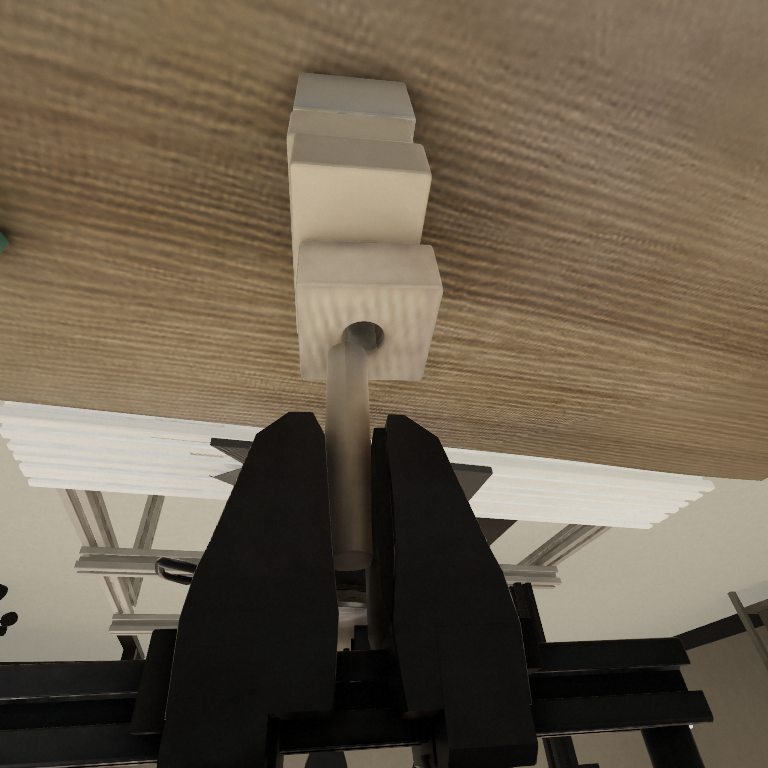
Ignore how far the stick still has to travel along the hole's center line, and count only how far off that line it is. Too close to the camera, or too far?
Too far.
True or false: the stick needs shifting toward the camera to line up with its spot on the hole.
True
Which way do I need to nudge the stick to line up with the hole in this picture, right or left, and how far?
Right, 3.9 mm
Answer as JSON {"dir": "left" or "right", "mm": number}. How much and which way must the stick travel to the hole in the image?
{"dir": "right", "mm": 3.9}
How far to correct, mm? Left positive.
-3.9 mm
